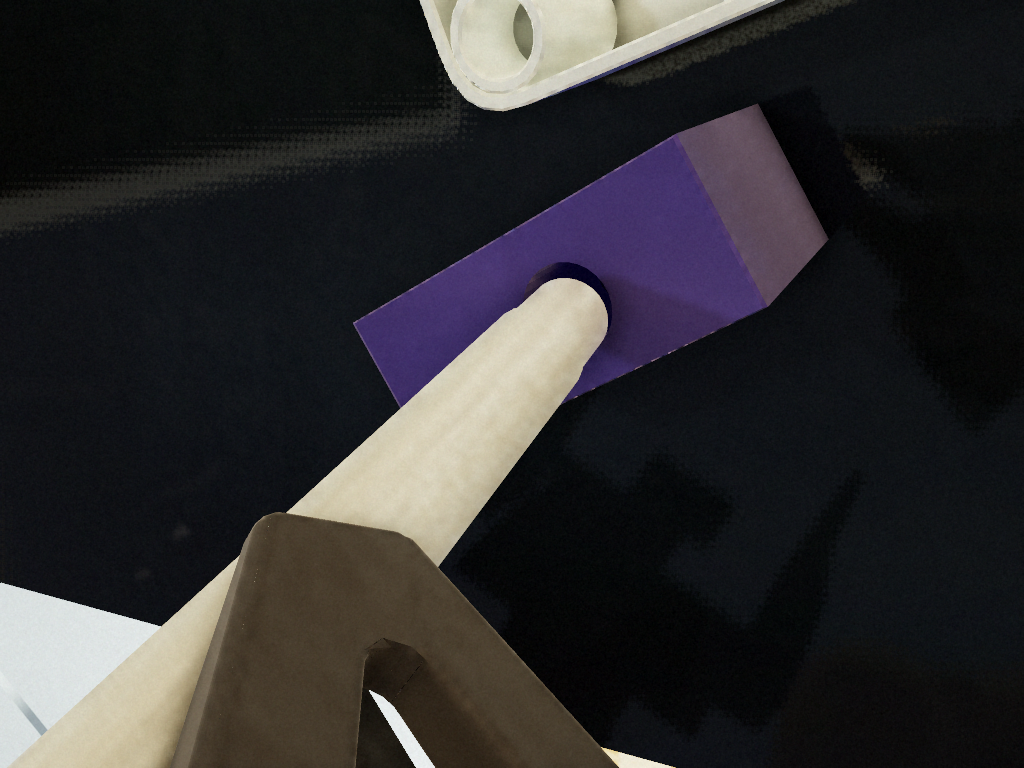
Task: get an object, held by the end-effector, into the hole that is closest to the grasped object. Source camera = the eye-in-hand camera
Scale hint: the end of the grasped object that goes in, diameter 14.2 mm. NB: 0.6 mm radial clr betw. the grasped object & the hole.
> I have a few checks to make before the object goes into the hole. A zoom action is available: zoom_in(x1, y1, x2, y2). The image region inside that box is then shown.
zoom_in(340, 150, 680, 490)
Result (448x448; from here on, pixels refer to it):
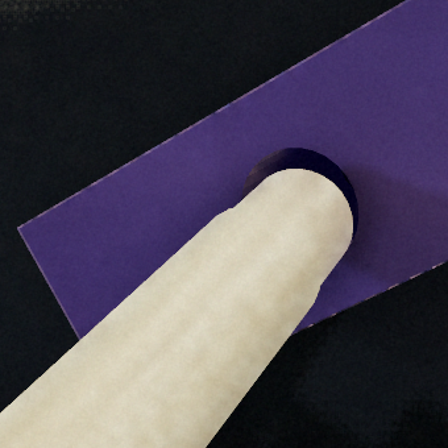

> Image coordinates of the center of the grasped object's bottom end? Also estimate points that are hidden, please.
(302, 219)

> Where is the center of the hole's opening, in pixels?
(299, 209)

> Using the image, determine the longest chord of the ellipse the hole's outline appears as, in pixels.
126

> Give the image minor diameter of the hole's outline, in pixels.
113

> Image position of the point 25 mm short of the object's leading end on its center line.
(234, 293)

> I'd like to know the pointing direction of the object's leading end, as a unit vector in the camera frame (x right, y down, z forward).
[0.32, -0.36, 0.88]

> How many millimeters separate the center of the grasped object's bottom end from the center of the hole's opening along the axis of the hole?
8 mm

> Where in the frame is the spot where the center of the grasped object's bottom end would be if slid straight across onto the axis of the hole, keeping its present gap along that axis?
(274, 225)

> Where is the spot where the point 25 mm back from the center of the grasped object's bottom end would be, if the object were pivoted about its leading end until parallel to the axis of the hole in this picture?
(213, 278)

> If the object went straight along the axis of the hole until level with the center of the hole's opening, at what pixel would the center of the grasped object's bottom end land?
(326, 202)

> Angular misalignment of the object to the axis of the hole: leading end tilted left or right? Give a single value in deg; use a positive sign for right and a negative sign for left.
-5

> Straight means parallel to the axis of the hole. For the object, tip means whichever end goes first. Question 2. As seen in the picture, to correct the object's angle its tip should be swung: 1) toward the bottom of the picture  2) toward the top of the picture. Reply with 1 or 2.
1

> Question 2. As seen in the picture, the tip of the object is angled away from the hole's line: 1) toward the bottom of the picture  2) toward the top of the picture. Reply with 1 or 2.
2

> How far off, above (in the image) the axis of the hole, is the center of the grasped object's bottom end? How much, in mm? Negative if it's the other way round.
1

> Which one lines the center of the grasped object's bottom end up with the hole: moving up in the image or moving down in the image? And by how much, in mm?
1 mm down

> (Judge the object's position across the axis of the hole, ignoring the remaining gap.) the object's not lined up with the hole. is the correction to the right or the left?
to the left

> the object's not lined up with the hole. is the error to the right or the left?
to the right
